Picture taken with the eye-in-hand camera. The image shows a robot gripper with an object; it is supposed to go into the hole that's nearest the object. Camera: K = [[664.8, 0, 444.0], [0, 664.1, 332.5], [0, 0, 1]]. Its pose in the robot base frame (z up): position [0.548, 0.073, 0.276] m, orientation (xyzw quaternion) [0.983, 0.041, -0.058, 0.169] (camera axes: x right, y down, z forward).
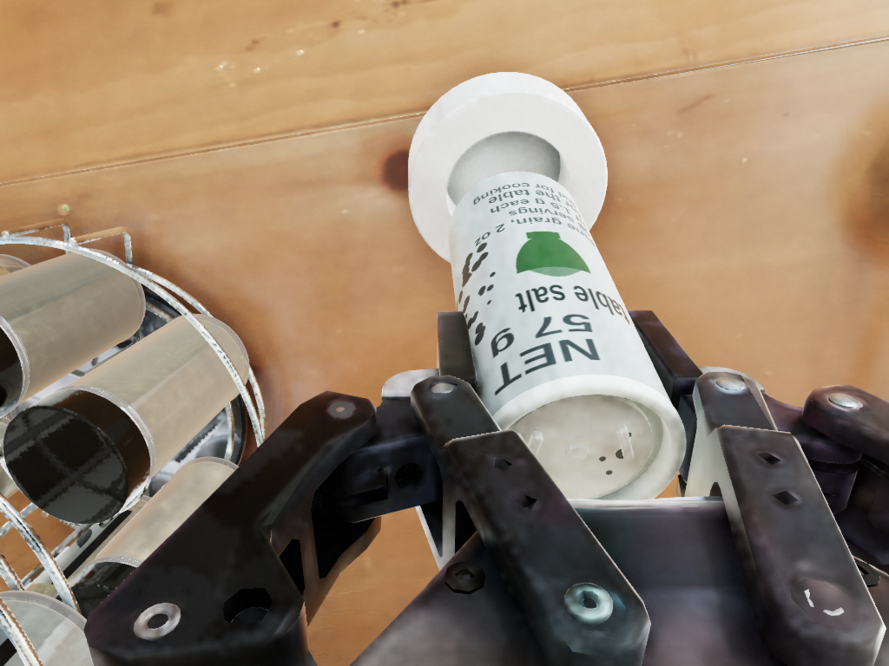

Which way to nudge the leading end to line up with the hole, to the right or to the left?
Right

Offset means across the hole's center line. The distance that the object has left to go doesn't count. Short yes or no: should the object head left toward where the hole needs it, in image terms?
No

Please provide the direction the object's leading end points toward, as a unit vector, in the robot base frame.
[-0.19, 0.29, -0.94]

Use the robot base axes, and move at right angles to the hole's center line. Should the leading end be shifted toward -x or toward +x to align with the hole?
+x

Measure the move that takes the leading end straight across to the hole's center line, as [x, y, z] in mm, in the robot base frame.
[1.9, 0.5, -0.2]

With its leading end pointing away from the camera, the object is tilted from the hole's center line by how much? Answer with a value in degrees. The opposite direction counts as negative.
-0.3

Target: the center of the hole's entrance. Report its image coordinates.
(508, 192)

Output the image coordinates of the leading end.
(513, 232)

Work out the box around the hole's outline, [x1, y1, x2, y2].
[446, 131, 570, 246]

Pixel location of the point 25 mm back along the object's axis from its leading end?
(525, 274)

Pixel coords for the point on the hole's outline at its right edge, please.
(569, 172)

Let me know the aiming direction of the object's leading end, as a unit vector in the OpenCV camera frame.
[-0.05, -0.60, 0.80]

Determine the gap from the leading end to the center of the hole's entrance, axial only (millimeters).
28

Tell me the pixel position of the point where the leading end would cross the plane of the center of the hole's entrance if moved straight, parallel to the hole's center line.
(502, 193)

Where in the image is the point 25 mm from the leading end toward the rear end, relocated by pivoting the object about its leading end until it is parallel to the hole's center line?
(525, 274)

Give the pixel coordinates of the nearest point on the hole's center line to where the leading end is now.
(520, 230)
